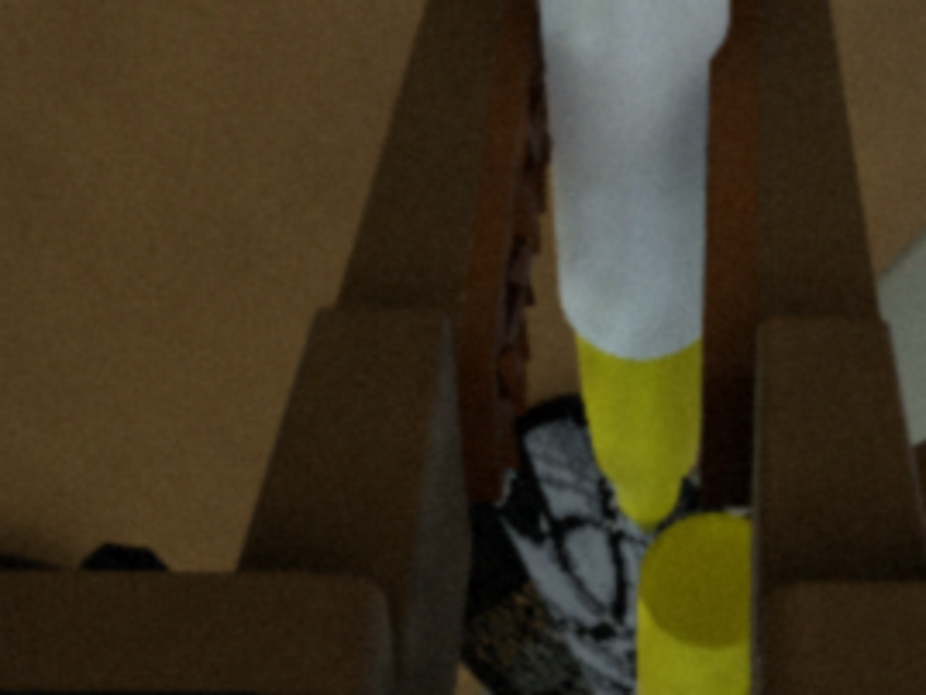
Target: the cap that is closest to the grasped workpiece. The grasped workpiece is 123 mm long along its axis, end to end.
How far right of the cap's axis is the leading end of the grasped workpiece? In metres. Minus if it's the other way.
-0.006
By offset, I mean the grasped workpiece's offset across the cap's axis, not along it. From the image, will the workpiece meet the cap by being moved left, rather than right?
No
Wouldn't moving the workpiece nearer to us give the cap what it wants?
Yes
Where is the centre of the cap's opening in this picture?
[714, 579]
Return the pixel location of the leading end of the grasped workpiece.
[648, 528]
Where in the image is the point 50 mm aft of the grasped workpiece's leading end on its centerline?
[639, 183]
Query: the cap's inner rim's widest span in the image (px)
133 px
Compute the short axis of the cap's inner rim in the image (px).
119 px
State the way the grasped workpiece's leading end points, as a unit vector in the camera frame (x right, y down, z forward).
[-0.05, 0.61, 0.79]
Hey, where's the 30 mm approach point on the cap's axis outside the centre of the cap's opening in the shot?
[721, 397]
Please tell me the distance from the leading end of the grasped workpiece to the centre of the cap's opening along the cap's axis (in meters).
0.004 m
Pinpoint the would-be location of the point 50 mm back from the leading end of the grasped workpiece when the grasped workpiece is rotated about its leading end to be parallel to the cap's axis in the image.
[644, 179]
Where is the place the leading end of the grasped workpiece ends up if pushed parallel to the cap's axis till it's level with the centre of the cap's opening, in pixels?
[648, 549]
